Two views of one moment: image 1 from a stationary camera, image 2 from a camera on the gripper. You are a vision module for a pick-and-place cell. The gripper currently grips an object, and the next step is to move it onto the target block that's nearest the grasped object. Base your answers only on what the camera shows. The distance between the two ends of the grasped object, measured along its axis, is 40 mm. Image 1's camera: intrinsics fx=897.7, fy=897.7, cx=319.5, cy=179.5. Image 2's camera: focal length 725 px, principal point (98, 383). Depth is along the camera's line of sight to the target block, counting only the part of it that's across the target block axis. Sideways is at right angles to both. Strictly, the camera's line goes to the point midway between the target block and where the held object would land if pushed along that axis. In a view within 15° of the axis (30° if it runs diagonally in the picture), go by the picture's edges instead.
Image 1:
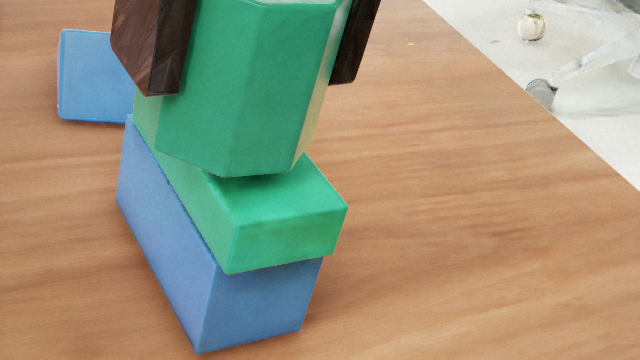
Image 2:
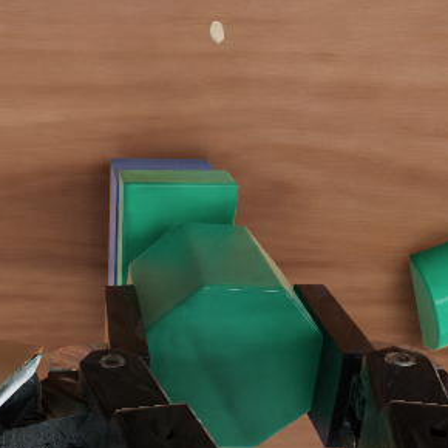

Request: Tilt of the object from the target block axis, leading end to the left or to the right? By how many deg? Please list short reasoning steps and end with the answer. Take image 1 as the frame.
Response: Leading end at (223, 125)
30 mm back along its center line: (250, 6)
If it were straight, that would be at (249, 7)
The difference has a component of 1.2 px to the right
At about 4.84 px/mm, that's 1.2 / 4.84 = 0.2 mm
Its rear end leans asin(0.2 / 30) = 0° that way
Final answer: 0 degrees
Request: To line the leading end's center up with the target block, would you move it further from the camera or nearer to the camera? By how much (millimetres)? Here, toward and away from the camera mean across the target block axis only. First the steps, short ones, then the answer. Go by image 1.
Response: Image 1: leading end at (223, 125), target block at (238, 134)
Image 2: leading end at (201, 296), target block at (173, 299)
Let g be the gap along the axis, d the offset away from image 1's camera, and s the offset to the right in image 1
s ≈ -3.6 mm
In image 1 it looks 1.3 mm out along the axis: 0.84 g + 0.55 d + 0.01 s = 1.3
In image 2 it looks 6.8 mm across the axis (right is positive): -0.78 d - 0.62 s = 6.8
Solving: g = 5.4 mm, d = -5.9 mm
Final answer: 5.9 mm further
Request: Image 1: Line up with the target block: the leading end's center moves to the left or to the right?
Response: Right
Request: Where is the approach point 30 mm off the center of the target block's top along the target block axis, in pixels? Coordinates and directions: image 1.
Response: (263, 22)
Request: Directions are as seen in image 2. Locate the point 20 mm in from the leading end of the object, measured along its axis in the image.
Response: (213, 330)
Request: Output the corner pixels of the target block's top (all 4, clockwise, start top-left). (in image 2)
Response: (123, 182), (240, 183), (216, 398), (116, 399)
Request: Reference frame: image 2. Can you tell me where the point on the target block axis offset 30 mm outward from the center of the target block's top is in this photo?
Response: (190, 351)
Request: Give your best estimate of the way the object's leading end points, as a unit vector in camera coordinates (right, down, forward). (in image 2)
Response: [-0.02, -0.50, 0.87]
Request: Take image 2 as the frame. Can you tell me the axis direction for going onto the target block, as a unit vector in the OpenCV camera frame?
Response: [-0.04, -0.49, 0.87]
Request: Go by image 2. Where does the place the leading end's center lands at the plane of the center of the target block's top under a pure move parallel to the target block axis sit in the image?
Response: (197, 288)
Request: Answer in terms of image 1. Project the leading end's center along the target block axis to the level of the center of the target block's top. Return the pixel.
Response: (219, 144)
